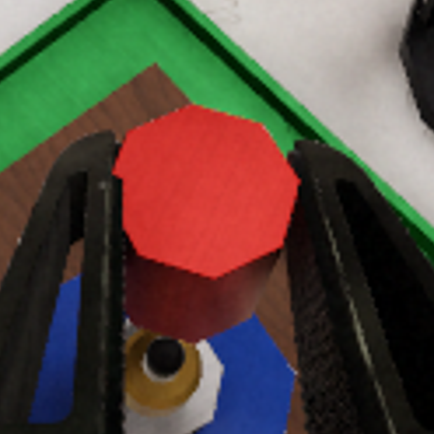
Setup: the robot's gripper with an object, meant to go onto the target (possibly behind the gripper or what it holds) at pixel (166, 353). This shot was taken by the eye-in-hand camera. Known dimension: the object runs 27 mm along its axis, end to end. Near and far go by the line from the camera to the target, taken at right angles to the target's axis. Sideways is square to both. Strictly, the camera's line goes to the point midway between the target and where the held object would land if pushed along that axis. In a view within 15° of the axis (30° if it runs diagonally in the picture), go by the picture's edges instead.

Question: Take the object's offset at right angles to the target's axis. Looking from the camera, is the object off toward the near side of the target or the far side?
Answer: Far side
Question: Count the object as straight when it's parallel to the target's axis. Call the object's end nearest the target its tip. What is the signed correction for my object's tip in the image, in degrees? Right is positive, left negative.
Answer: -4°
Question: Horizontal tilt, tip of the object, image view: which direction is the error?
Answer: Right
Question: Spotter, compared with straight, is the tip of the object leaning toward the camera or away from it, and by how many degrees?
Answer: Toward the camera, 3°
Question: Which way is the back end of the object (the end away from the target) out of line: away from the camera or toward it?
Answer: Away from the camera
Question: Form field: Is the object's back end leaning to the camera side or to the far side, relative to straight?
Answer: The back end leans 3° to the far side.
